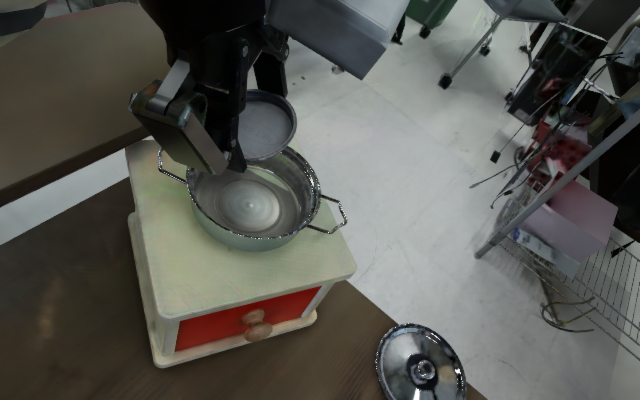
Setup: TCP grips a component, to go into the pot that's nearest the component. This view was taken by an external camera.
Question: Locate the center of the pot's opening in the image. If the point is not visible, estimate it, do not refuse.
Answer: (257, 181)
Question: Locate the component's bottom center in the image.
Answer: (252, 130)
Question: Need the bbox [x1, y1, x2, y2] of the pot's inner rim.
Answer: [188, 134, 319, 236]
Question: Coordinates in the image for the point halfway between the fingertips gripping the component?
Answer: (254, 134)
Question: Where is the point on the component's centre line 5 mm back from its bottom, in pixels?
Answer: (252, 126)
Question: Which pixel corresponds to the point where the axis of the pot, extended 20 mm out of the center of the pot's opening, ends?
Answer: (263, 163)
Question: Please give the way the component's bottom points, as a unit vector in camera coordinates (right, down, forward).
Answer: [0.00, 0.50, 0.87]
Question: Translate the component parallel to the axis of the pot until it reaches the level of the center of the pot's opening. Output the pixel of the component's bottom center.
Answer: (247, 148)
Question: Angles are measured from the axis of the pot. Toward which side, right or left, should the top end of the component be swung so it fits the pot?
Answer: right
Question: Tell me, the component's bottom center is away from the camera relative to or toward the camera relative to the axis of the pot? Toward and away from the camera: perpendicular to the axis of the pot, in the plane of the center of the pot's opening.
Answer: away
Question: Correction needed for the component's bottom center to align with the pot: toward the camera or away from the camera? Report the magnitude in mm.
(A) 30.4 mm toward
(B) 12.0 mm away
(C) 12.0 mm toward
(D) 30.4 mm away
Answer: A
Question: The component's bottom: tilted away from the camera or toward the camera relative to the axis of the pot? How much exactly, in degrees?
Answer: away, 12.1°
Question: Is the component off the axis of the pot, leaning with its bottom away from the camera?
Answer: yes
